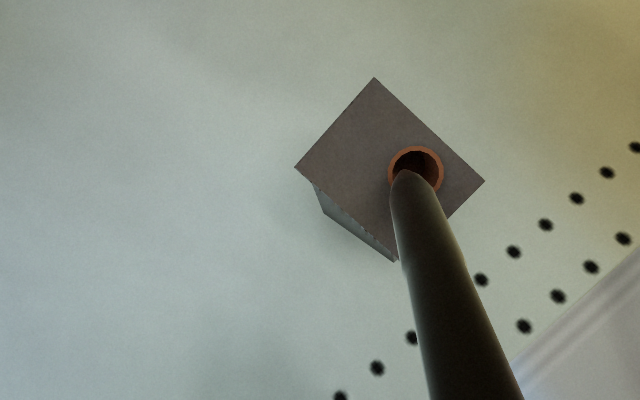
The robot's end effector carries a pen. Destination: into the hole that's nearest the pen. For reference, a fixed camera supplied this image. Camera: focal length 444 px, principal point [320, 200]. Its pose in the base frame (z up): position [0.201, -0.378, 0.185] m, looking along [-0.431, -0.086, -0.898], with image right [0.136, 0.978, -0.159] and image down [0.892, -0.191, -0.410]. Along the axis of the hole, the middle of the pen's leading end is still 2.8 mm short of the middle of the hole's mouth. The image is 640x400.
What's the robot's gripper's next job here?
Tilt the pen's tail end 12.1° up in the image, pivoting on its leading end. Move the pen 3.6 mm right. Then push it straight in.
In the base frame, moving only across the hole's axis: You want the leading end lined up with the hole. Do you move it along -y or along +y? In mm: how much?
3.5 mm +y
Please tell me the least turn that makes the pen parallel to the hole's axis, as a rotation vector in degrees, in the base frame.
[-3, -12, 2]
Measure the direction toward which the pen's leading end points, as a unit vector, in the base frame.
[-0.74, 0.06, -0.67]
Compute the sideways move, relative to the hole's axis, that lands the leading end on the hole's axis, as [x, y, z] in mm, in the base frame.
[0.7, 3.5, -0.5]
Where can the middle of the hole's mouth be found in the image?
[415, 173]
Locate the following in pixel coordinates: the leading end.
[404, 174]
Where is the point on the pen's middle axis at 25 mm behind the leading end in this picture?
[416, 211]
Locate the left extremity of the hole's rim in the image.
[392, 173]
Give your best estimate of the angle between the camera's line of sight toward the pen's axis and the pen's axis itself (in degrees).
20.9
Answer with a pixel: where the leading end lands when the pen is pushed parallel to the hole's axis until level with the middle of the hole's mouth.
[402, 173]
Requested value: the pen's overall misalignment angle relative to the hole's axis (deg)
12.1
